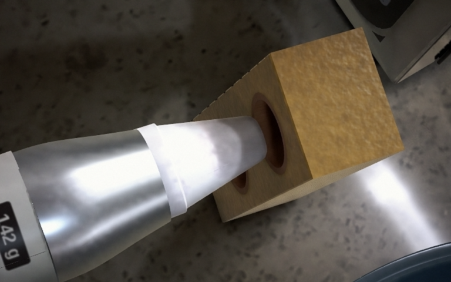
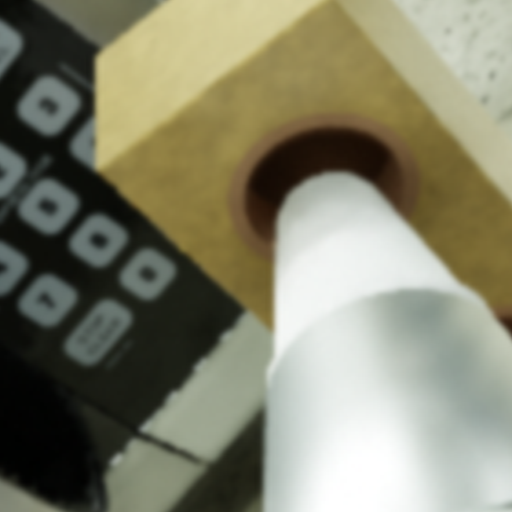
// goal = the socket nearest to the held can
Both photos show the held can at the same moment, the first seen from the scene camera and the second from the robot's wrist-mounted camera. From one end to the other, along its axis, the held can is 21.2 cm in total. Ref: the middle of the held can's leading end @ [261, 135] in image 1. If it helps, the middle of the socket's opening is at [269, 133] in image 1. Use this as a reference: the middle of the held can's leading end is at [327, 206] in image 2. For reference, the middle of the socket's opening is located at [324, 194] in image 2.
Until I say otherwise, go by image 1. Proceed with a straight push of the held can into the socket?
Not yet. Swing the held can's rear end 2 deg toward the top of the picture and 6 deg toward the viewer, pivoting on its leading end. Then slide it straight in.
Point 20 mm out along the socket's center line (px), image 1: [221, 148]
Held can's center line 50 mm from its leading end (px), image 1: [140, 178]
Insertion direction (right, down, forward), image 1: [0.91, -0.28, 0.29]
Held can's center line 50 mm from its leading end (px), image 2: [399, 415]
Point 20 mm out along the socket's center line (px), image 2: [339, 264]
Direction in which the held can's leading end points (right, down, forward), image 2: [-0.19, -0.67, 0.72]
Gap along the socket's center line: 3.2 mm
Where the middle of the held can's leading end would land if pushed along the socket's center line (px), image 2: [324, 196]
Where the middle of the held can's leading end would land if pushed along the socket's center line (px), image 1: [268, 133]
